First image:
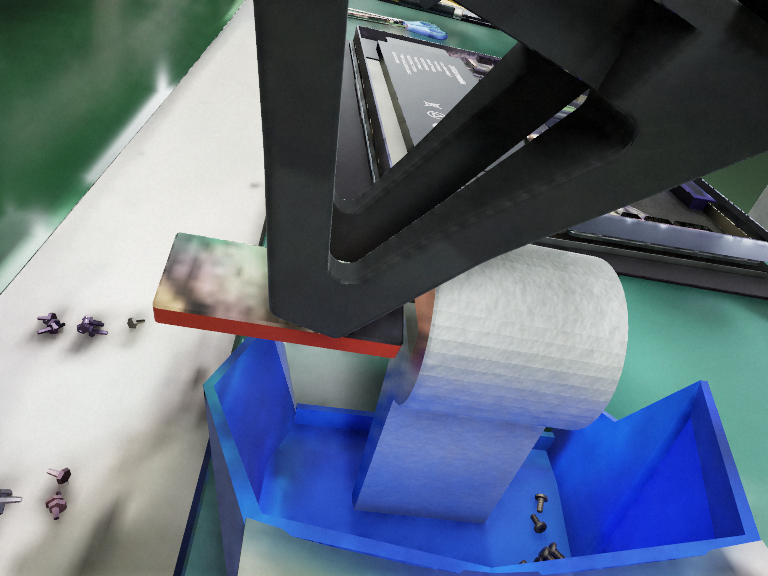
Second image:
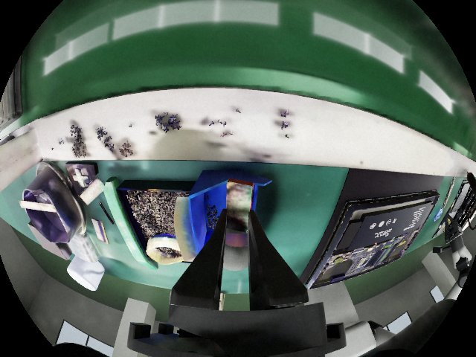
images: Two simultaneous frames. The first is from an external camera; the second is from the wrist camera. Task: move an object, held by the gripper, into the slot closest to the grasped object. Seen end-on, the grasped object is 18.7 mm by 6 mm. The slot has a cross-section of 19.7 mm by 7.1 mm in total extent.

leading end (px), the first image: [400, 314]
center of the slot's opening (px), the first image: [410, 314]
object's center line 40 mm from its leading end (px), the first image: [203, 281]
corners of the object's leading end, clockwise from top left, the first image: [404, 270], [404, 345], [396, 360], [397, 287]
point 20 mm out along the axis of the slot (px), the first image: [315, 299]
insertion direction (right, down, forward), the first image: [0.97, 0.17, 0.15]
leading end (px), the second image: [237, 228]
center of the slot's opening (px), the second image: [236, 230]
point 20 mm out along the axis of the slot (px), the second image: [238, 213]
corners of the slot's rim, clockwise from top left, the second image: [225, 227], [247, 227], [248, 233], [225, 233]
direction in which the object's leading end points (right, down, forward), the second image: [-0.05, 0.87, 0.49]
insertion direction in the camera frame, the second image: [-0.07, 0.88, 0.47]
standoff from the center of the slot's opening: 2 mm
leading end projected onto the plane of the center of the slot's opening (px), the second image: [236, 230]
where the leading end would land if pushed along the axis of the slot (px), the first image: [410, 315]
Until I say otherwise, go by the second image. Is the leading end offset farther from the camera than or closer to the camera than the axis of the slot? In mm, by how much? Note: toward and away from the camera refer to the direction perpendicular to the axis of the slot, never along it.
0 mm
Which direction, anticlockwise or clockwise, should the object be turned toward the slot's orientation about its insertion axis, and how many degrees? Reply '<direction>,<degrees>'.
anticlockwise,18
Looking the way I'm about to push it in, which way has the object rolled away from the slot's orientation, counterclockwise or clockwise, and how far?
Clockwise, 18°.
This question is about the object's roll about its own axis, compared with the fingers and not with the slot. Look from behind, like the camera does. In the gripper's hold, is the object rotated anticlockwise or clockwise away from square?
It's rotated clockwise by 16 degrees.
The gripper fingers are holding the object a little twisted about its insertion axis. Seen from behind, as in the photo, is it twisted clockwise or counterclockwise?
Clockwise
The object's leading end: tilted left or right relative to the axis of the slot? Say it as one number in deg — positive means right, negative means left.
1
